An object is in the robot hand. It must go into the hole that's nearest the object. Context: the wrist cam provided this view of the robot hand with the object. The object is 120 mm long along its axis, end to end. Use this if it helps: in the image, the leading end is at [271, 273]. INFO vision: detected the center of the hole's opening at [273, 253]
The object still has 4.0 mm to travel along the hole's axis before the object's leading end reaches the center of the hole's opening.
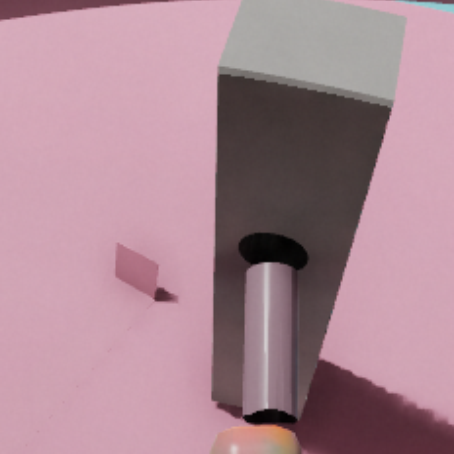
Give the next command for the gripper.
Swing the object's back end 13 degrees to the left and 5 degrees nearer to the camera, pivoting on its leading end. Then push it straight in.
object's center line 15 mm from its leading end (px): [274, 354]
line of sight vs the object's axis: 63 degrees
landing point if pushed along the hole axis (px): [276, 254]
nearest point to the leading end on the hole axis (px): [268, 272]
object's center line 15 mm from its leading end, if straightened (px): [253, 348]
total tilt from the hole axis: 14 degrees
